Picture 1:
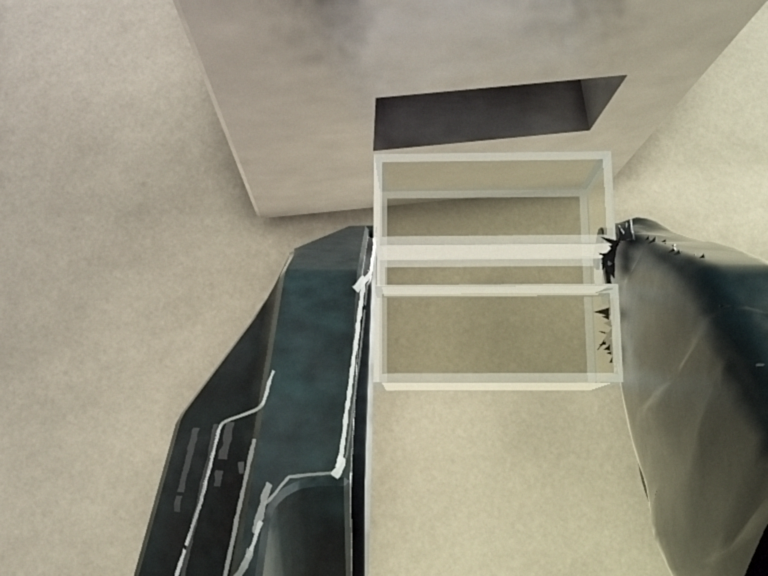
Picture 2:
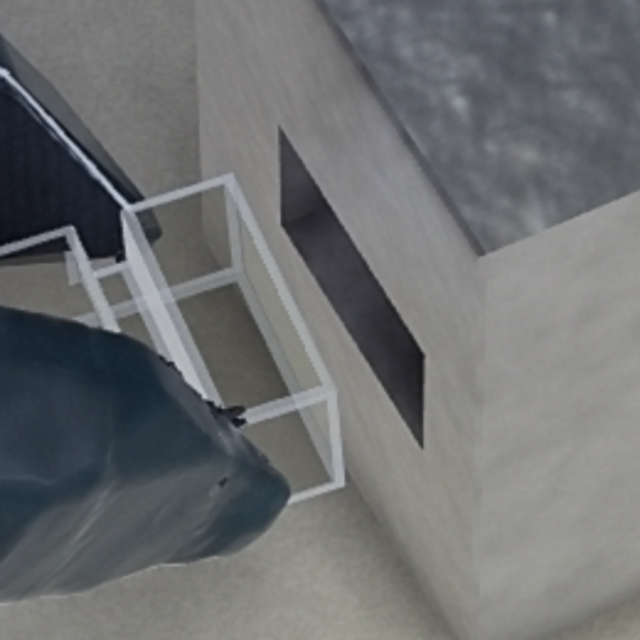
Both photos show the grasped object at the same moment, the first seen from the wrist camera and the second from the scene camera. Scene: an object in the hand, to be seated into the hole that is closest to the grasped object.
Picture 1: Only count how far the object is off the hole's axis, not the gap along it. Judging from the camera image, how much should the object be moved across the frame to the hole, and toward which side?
1.7 mm toward the right
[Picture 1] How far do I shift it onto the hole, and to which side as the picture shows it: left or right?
1.7 mm to the right
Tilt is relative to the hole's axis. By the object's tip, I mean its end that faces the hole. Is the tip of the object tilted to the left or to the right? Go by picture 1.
The tip is tilted to the right.
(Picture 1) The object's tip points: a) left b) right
b
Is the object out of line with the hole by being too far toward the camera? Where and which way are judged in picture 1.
No
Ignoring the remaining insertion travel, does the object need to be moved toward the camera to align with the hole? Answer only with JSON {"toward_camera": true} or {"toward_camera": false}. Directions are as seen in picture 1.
{"toward_camera": true}
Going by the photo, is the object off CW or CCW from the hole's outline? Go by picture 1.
It's off 4° CCW.
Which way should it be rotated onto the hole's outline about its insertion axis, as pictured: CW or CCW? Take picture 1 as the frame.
CW
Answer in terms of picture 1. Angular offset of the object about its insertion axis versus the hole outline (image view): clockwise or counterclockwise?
counterclockwise
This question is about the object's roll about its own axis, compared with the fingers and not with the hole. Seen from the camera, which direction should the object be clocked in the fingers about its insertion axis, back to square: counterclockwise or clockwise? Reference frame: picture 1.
clockwise
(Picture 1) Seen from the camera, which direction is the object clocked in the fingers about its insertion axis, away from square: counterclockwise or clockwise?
counterclockwise
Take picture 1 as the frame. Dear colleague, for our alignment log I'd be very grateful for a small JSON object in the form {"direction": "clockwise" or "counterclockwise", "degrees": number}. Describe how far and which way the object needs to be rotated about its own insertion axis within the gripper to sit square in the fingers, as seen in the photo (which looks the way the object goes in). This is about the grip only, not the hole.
{"direction": "clockwise", "degrees": 3}
